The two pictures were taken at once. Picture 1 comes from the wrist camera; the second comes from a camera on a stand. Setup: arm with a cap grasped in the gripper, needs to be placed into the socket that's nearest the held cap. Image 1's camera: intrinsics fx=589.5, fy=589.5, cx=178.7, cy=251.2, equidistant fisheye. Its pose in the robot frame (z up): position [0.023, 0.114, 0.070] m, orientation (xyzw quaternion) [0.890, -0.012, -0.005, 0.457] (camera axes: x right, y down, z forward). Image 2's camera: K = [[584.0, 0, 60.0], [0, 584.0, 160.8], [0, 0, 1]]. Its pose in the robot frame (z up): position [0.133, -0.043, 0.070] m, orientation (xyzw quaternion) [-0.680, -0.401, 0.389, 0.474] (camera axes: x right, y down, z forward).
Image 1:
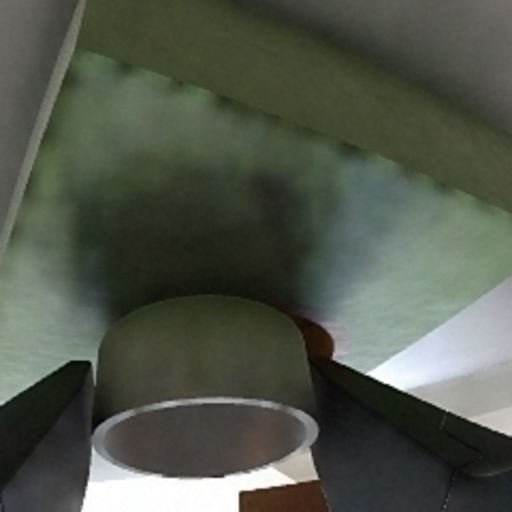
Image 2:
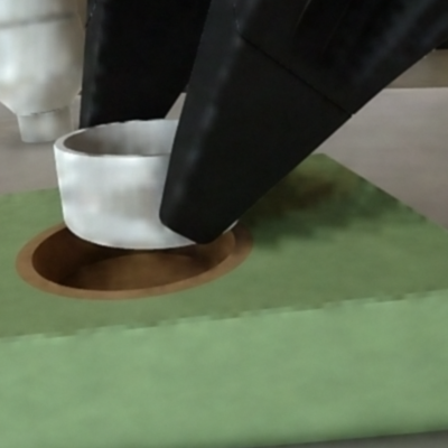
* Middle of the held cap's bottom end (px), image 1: (201, 347)
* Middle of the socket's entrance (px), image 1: (232, 361)
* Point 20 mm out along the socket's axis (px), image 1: (237, 458)
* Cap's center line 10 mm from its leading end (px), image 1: (203, 396)
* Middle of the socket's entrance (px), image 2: (130, 244)
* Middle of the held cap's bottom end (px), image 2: (151, 220)
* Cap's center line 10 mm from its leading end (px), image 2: (148, 177)
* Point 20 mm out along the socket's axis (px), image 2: (118, 152)
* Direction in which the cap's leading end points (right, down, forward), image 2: [0.09, 0.97, 0.24]
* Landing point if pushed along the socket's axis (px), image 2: (151, 225)
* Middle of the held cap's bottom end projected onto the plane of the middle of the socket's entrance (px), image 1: (201, 342)
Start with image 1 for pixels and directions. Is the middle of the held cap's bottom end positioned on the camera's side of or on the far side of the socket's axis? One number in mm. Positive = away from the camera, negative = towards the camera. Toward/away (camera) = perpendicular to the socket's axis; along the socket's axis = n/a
-9.1
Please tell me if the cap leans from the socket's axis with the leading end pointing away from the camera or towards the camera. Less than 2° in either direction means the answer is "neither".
Away
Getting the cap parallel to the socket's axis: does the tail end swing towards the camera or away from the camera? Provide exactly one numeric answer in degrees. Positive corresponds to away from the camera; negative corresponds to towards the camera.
3
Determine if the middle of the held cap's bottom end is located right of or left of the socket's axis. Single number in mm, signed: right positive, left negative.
-5.9
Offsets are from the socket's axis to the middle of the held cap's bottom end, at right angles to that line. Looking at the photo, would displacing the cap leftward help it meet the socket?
No
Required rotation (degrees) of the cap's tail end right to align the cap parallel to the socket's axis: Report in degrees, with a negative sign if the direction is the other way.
-1
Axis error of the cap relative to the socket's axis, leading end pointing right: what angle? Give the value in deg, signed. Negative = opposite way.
-1
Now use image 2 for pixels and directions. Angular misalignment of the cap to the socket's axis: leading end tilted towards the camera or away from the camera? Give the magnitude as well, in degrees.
1° towards
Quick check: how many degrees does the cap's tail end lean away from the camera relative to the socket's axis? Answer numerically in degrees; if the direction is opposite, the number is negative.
1
